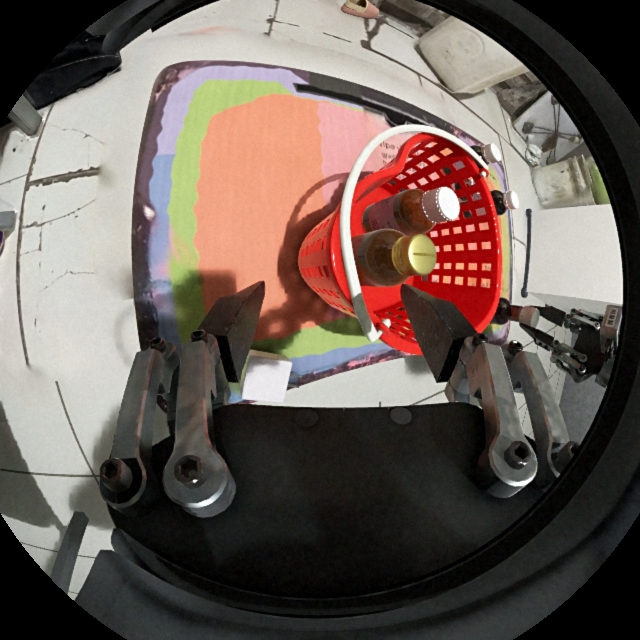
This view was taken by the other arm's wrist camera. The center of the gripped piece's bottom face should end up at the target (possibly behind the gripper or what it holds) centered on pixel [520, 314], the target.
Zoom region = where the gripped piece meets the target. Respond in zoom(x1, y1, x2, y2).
zoom(480, 250, 580, 350)
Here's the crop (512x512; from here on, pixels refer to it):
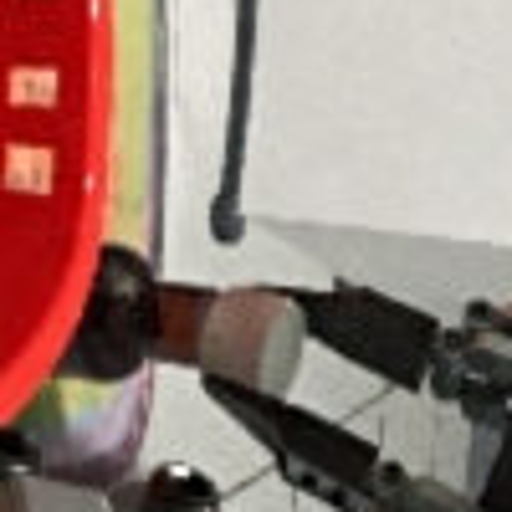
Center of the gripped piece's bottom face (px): [224, 337]
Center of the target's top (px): [209, 328]
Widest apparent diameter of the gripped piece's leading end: 110 px
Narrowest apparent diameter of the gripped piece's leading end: 43 px
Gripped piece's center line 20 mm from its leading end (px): [280, 356]
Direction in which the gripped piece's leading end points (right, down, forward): [-0.30, -0.28, 0.91]
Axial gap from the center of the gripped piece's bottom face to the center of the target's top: 5.9 mm
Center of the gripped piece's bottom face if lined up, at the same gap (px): [226, 331]
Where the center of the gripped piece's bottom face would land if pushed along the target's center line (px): [207, 334]
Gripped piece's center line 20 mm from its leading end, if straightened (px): [283, 346]
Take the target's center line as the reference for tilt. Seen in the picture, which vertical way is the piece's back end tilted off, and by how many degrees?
Down, 8°
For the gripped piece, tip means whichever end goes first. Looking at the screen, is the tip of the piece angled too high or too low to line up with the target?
Too high
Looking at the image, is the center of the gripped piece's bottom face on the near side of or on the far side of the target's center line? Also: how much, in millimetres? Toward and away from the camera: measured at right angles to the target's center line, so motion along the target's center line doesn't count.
Can't tell exactly from this view: probably between 13.0 mm to the near side and 5.0 mm to the far side. I'd look again from closer, or from another side.
